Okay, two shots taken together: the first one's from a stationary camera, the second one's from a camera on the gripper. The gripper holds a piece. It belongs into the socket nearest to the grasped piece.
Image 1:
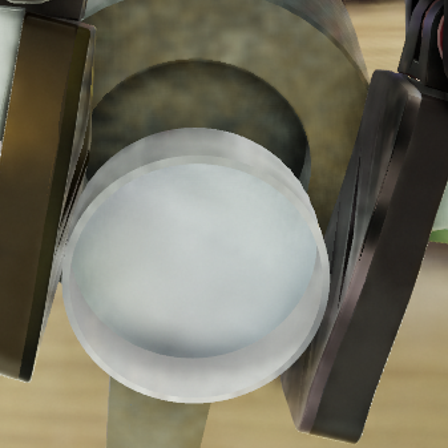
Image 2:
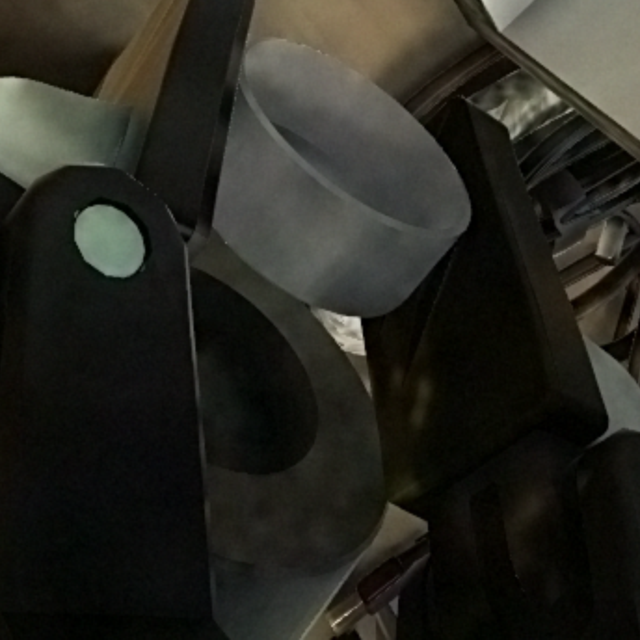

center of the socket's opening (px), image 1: (193, 168)
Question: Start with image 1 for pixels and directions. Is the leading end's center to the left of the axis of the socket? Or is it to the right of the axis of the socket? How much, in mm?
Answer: 0.1 mm left
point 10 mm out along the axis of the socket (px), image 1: (194, 206)
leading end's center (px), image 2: (293, 209)
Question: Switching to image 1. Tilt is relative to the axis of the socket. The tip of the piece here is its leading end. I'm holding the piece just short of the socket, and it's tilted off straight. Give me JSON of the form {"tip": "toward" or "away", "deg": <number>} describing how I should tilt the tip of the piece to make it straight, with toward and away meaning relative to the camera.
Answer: {"tip": "toward", "deg": 7.3}
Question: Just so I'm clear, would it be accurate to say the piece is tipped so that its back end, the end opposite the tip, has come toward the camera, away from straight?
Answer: Yes
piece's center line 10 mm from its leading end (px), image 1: (195, 278)
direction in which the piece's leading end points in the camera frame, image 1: [-0.04, -0.33, 0.94]
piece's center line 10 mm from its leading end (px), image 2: (347, 138)
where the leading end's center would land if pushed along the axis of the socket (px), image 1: (192, 170)
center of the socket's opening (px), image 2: (202, 351)
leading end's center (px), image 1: (193, 243)
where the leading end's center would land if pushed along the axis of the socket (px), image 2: (202, 349)
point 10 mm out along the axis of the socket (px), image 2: (250, 276)
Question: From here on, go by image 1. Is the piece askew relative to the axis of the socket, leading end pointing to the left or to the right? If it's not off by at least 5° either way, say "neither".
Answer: neither
